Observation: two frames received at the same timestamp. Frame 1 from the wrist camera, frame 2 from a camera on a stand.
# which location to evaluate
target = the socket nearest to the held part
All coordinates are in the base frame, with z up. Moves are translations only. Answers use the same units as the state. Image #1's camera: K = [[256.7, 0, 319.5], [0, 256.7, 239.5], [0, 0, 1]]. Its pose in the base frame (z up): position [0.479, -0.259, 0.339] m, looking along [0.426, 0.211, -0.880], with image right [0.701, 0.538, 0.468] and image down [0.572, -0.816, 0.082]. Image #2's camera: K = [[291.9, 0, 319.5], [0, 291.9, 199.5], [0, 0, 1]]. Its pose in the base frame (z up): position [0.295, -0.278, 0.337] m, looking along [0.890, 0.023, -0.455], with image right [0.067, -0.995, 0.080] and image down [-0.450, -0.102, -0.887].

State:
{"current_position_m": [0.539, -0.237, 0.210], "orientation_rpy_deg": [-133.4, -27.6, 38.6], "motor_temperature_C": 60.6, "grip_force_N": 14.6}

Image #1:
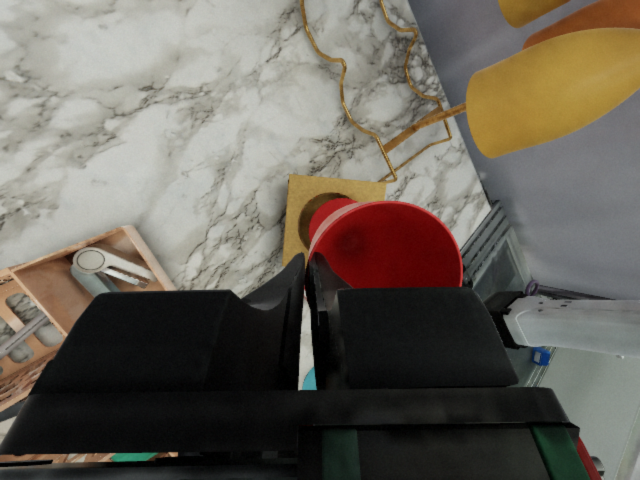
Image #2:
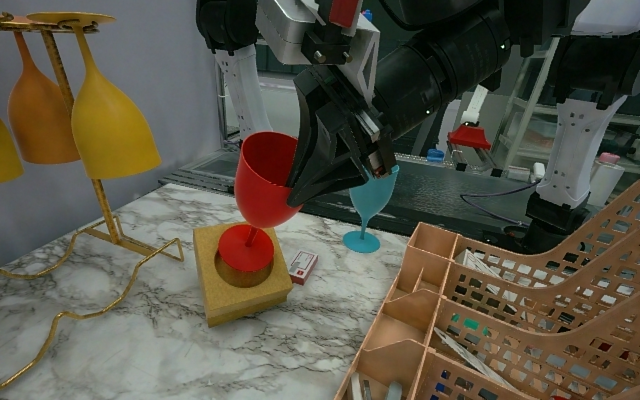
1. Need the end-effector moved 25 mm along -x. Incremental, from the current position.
[-0.025, 0.000, 0.000]
